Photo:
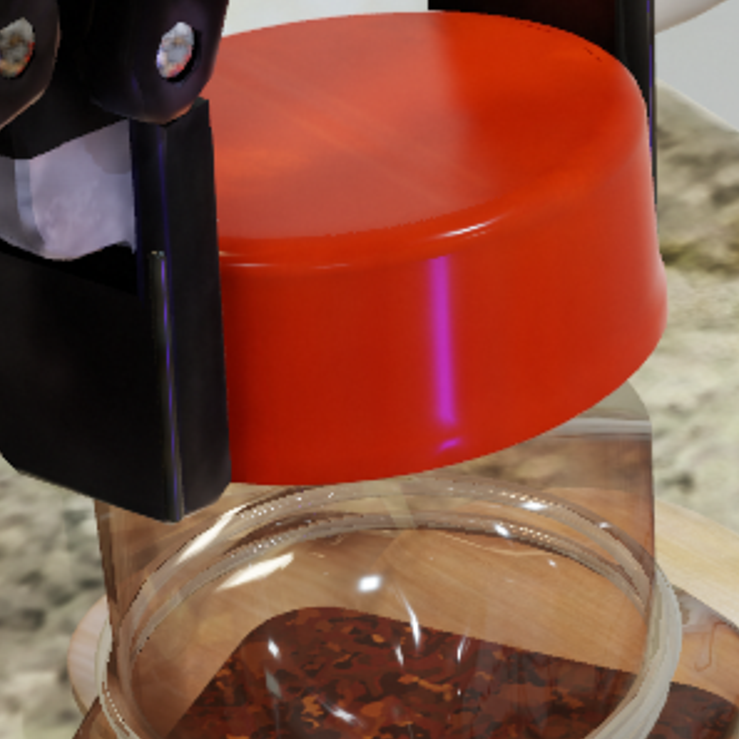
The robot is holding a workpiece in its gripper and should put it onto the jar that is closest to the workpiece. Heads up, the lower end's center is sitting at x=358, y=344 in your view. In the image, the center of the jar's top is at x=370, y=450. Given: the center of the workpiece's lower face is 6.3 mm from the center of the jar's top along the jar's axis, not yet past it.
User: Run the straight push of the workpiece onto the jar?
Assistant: Not yet. Swing the workpiece's upper end 7.6° closer to the camera, pivoting on its lower end. Move the workpiece 8 mm closer to the camera. Then push it straight on.
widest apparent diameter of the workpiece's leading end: 620 px
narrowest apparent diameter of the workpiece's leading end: 259 px
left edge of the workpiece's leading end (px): x=46, y=381
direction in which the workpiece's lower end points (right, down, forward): [0.10, 0.89, 0.44]
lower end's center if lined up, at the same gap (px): x=365, y=391
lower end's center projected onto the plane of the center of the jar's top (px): x=364, y=403
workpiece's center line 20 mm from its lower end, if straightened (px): x=339, y=151
